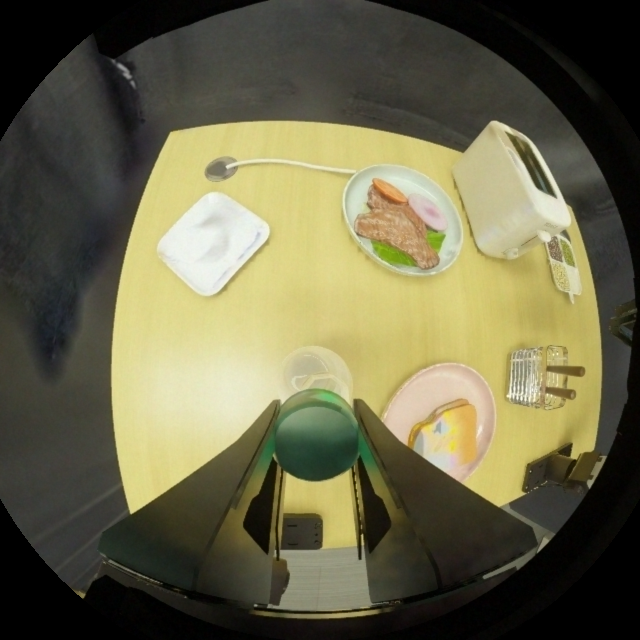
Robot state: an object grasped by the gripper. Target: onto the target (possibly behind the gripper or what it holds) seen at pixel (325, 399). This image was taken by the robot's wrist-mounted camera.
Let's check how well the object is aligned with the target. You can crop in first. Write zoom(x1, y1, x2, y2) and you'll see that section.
zoom(240, 350, 390, 500)
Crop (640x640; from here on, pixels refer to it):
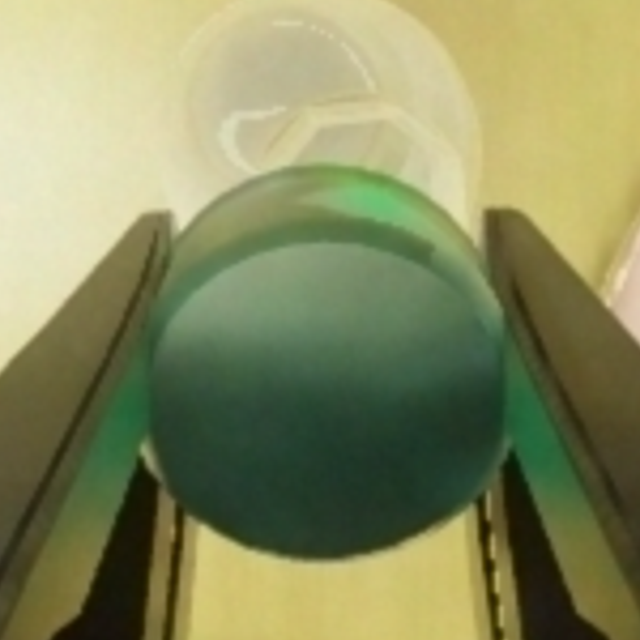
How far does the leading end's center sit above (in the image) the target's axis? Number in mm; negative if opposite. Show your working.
Leading end at (323, 331), target at (365, 209)
Gap along the axis ≈ 26.5 mm
Pushed straight on, it lands at (305, 271)
Its miss has a component of 61.2 px down in the image
Scale that way ≈ 8.39 px/mm
Offset = 61.2 / 8.39 = 7.3 mm
So: -7.3
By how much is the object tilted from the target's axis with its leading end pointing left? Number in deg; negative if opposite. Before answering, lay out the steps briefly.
Leading end at (323, 331)
10 mm back along its center line: (325, 370)
If it were straight, that would be at (332, 362)
The difference has a component of 7.7 px left
At about 12.15 px/mm, that's 7.7 / 12.15 = 0.6 mm
Its rear end leans asin(0.6 / 10) = 3° that way, so its leading end points right
So: -3
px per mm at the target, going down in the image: 8.5
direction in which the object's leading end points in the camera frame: [-0.03, 0.08, 1.00]
